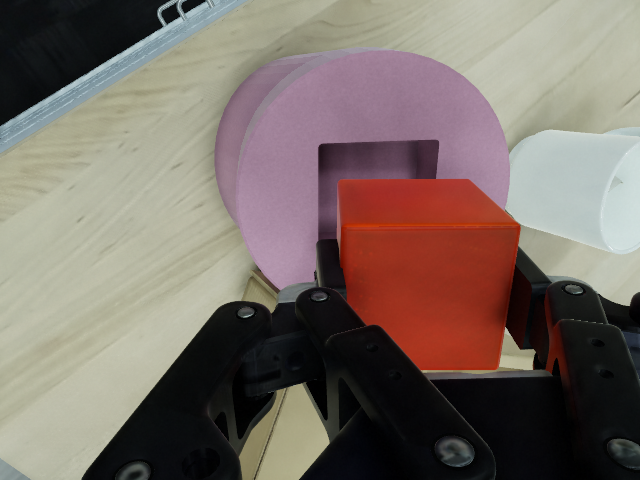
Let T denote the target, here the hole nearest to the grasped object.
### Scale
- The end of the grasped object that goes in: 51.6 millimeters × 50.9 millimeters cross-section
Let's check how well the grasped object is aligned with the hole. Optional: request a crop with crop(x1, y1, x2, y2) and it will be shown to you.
crop(280, 80, 580, 380)
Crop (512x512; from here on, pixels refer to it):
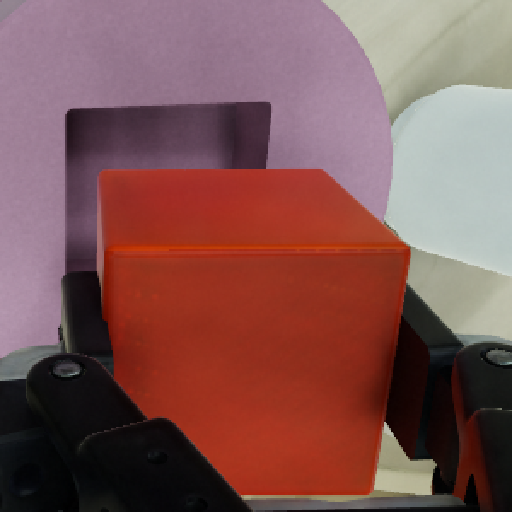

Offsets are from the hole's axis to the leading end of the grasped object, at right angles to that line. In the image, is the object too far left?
No

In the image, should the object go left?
Yes

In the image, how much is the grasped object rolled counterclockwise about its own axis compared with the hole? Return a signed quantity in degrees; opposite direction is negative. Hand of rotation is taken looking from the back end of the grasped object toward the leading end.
0

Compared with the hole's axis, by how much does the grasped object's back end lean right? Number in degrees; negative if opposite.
-8

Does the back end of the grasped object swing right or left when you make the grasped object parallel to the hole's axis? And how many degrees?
8 degrees right

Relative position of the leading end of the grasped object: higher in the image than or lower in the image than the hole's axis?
lower

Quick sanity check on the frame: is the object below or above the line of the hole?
Below

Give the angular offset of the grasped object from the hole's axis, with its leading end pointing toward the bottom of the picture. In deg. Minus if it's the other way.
2

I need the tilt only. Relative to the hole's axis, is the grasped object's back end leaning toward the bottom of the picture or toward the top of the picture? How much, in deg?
2 degrees up

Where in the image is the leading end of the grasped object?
[205, 272]

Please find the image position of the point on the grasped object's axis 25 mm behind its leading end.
[221, 317]

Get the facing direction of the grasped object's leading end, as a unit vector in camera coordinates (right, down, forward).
[0.02, -0.37, 0.93]

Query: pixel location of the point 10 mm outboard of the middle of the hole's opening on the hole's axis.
[174, 217]

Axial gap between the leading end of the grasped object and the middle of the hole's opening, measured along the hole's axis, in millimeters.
29.2 mm

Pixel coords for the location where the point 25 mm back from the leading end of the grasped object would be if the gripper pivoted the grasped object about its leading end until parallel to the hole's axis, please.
[238, 320]

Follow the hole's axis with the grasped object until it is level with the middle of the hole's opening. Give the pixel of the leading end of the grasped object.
[175, 228]
